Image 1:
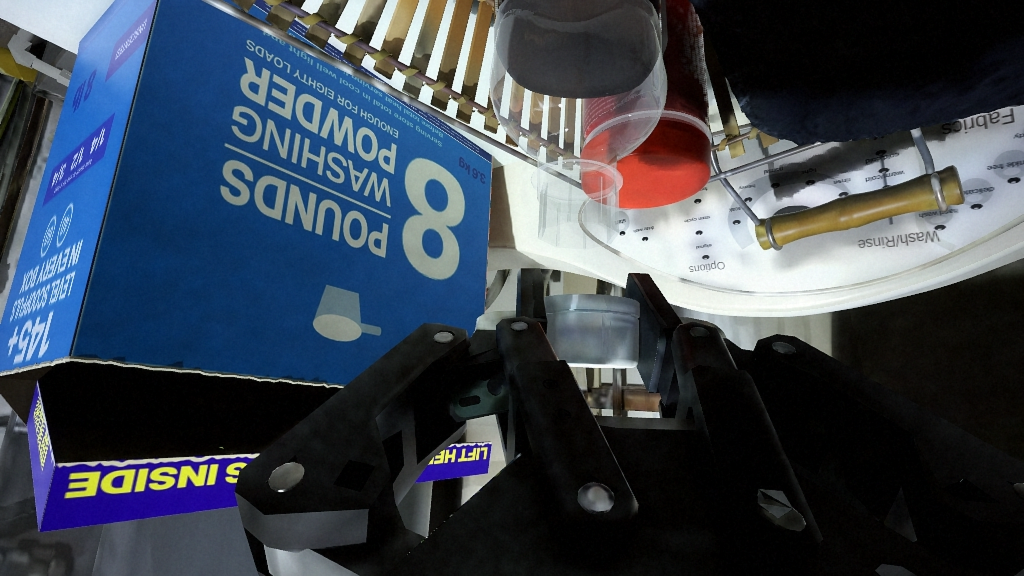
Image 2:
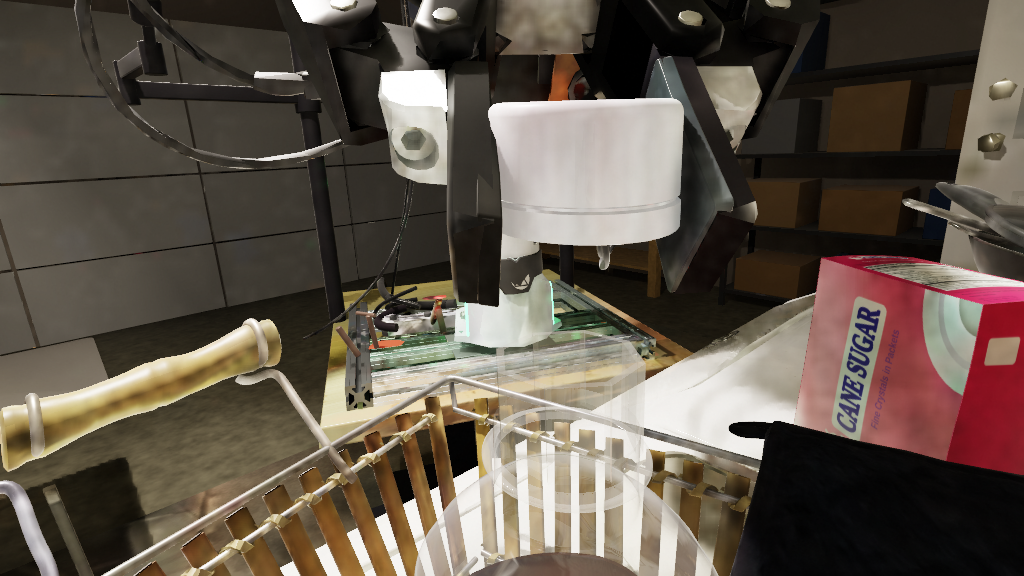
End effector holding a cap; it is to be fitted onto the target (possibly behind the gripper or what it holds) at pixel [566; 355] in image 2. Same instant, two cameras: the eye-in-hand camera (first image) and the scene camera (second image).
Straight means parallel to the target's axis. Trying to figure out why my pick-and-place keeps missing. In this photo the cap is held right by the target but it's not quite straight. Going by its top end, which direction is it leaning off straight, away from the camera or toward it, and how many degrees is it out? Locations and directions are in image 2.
Toward the camera, 4°
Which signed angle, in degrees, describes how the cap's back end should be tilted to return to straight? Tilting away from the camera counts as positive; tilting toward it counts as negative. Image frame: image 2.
+4°
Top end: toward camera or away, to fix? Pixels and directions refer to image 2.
away
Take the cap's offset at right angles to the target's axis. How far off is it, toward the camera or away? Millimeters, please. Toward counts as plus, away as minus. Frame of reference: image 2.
-4 mm
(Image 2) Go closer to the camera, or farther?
Closer.
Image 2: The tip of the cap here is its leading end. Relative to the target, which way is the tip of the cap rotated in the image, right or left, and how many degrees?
Left, 2 degrees
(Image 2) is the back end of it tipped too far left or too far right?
right
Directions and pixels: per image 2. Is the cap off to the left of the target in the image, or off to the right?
It's off to the right.
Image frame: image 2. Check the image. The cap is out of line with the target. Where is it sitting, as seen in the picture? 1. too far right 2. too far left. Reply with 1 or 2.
1
